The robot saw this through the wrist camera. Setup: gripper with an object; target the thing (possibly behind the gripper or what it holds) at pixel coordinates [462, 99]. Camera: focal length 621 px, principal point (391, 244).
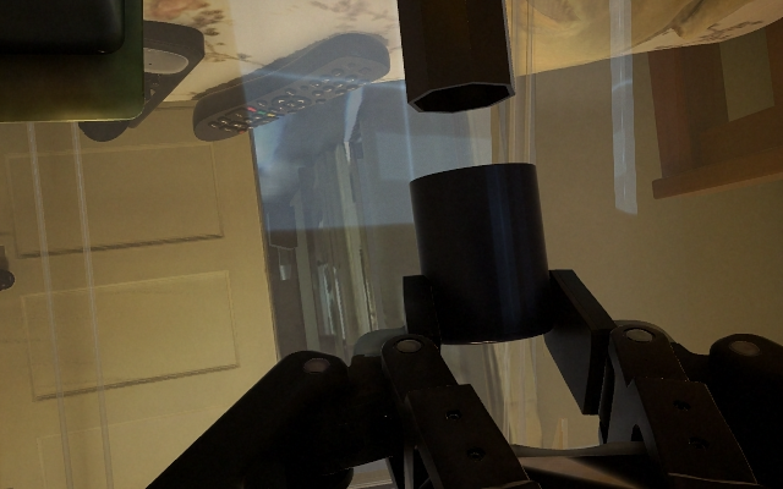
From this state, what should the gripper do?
Move the object 6.8 mm toward the camera. Then slide it straight on.
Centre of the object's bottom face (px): (471, 175)
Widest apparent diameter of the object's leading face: 128 px
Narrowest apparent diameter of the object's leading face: 16 px
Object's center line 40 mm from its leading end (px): (489, 321)
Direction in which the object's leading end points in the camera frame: [-0.12, -0.99, 0.03]
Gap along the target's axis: 19.5 mm
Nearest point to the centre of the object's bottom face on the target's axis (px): (470, 172)
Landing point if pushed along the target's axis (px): (463, 105)
